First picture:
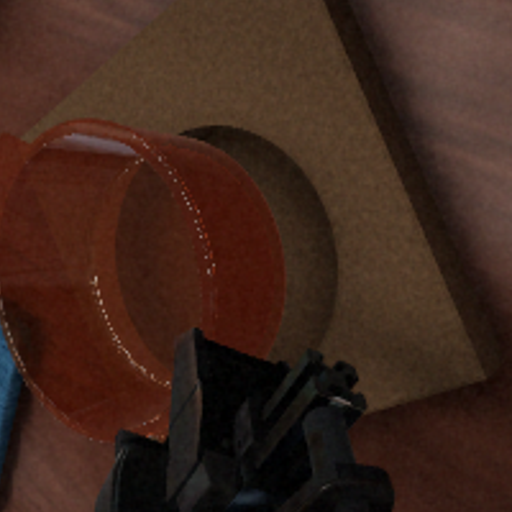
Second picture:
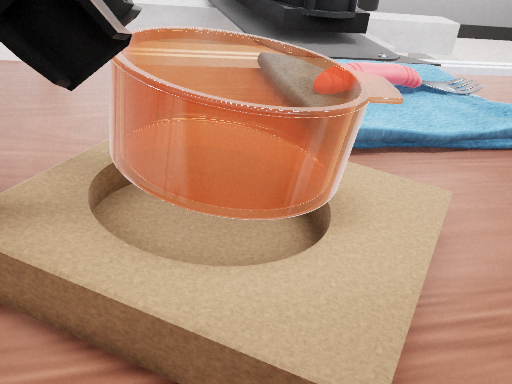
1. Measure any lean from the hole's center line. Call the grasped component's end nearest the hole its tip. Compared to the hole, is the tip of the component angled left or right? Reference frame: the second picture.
Left.

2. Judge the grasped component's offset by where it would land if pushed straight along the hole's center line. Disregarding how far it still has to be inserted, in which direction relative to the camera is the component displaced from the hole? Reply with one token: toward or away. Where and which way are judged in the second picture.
away

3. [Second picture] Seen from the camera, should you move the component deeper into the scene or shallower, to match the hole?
Shallower

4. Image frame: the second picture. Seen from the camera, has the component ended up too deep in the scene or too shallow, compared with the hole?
Too deep

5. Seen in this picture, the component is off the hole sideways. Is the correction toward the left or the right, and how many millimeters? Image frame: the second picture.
Toward the left, 3.5 mm

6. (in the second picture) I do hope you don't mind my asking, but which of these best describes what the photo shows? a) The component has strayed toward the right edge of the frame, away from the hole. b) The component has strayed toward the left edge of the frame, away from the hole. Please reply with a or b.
a
